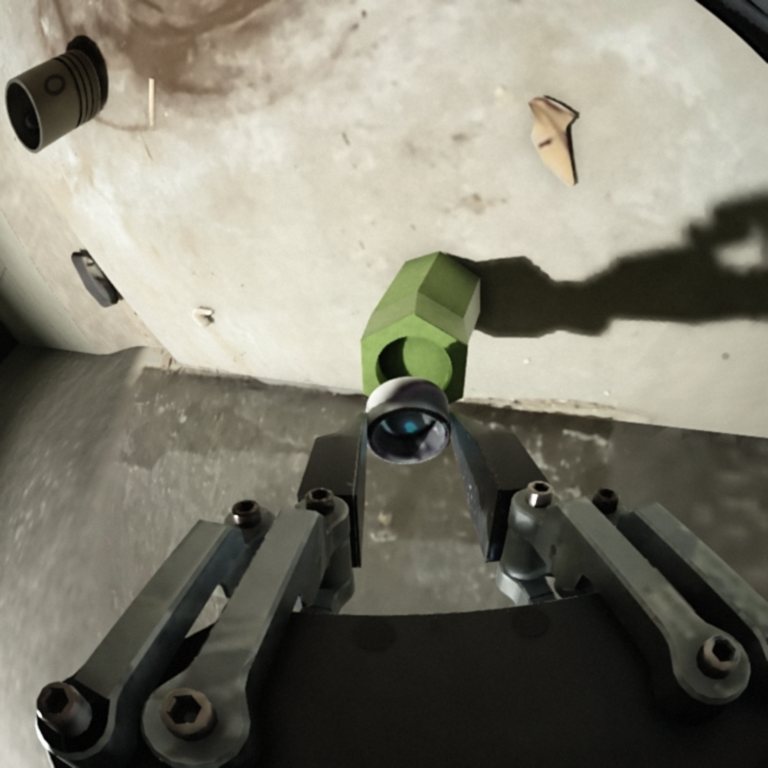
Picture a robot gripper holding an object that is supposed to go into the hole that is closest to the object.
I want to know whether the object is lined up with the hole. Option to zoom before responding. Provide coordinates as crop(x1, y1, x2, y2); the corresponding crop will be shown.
crop(310, 280, 510, 480)
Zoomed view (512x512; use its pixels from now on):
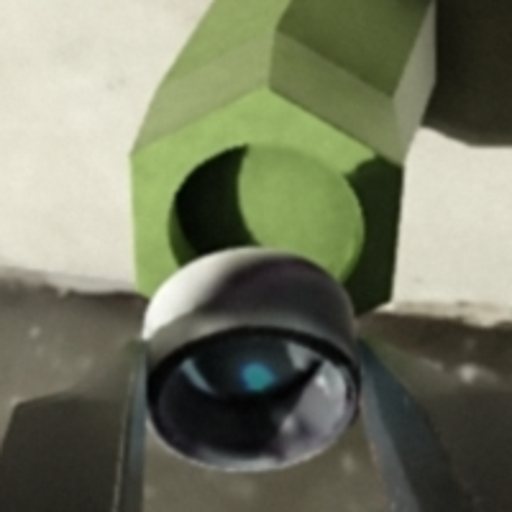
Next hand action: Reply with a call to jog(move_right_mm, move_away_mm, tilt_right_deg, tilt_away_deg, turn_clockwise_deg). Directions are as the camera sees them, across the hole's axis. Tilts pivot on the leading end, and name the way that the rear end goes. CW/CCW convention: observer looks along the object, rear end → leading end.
jog(1.0, -5.1, -8, -11, 0)
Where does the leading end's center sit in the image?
(249, 323)
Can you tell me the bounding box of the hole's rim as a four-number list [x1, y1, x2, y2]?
[167, 143, 363, 314]
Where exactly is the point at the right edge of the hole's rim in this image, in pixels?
(362, 243)
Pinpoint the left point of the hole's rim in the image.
(166, 223)
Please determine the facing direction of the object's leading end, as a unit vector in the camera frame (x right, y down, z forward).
[-0.01, -0.67, 0.74]
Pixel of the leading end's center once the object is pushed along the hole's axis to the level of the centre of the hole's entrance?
(255, 260)
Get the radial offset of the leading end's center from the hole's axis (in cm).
0.52 cm
